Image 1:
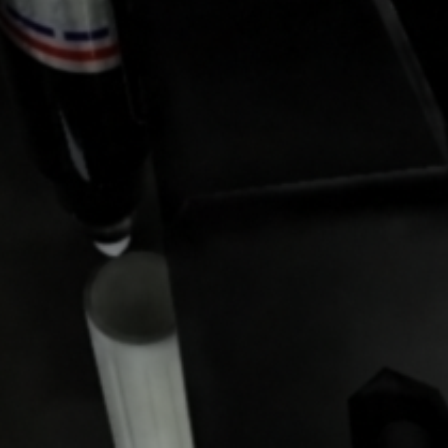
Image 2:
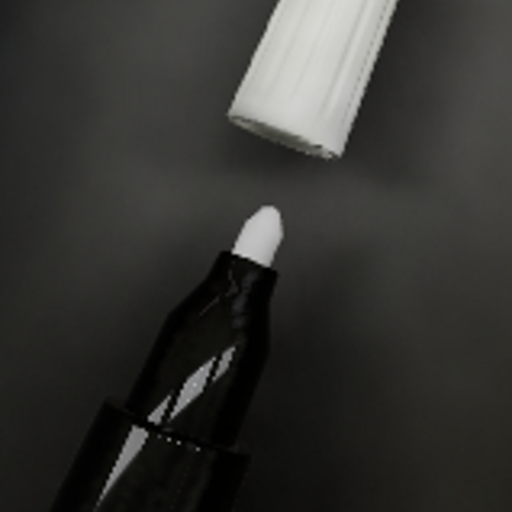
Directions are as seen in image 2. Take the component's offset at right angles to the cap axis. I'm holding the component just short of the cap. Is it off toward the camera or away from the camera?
It's off toward the camera.

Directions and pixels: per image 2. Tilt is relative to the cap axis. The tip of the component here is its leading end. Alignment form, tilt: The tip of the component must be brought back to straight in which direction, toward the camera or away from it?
The tip must be brought back 9° toward the camera.

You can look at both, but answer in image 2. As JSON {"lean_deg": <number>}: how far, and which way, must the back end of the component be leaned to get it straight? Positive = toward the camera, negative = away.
{"lean_deg": -9}

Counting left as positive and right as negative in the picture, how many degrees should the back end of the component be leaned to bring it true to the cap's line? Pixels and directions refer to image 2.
-2°

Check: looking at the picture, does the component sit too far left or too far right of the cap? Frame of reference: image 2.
Too far right

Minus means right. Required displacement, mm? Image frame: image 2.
2 mm
